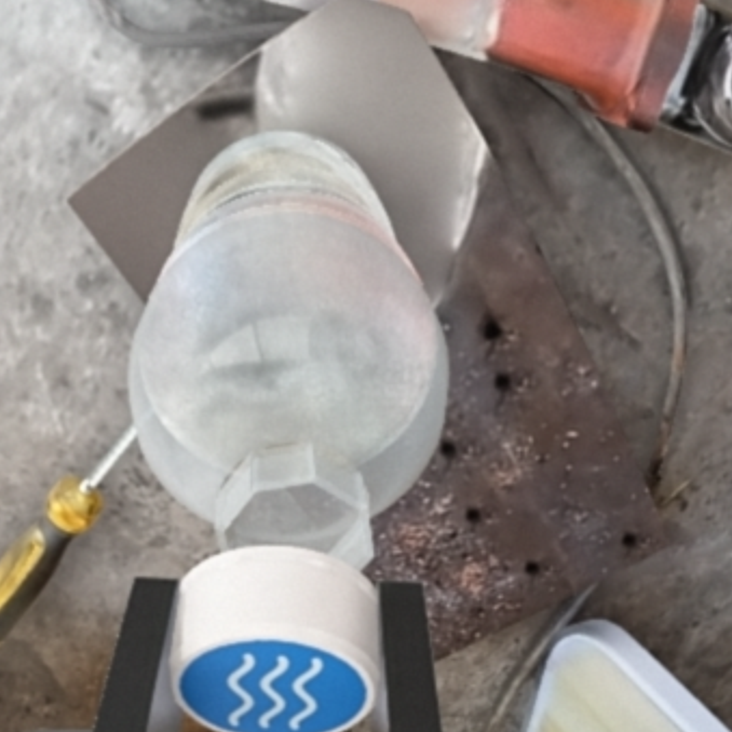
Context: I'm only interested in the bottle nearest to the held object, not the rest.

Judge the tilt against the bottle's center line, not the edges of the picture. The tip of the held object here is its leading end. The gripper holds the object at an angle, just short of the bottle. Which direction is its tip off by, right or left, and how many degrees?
Right, 4 degrees

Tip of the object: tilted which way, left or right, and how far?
4° to the right

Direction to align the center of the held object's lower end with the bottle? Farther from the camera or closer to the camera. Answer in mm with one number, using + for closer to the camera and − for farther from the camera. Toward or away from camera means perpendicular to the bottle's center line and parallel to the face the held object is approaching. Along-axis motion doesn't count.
4.1

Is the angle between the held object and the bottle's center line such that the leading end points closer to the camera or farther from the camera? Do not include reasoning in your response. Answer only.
Closer

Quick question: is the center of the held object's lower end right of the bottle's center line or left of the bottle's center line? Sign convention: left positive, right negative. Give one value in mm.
3.2
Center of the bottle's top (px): (295, 543)
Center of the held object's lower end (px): (278, 616)
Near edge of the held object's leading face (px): (272, 545)
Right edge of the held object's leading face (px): (383, 617)
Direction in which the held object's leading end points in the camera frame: [0.01, -0.70, 0.71]
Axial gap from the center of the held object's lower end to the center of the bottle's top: 13.0 mm
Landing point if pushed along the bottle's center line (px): (276, 564)
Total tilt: 12°
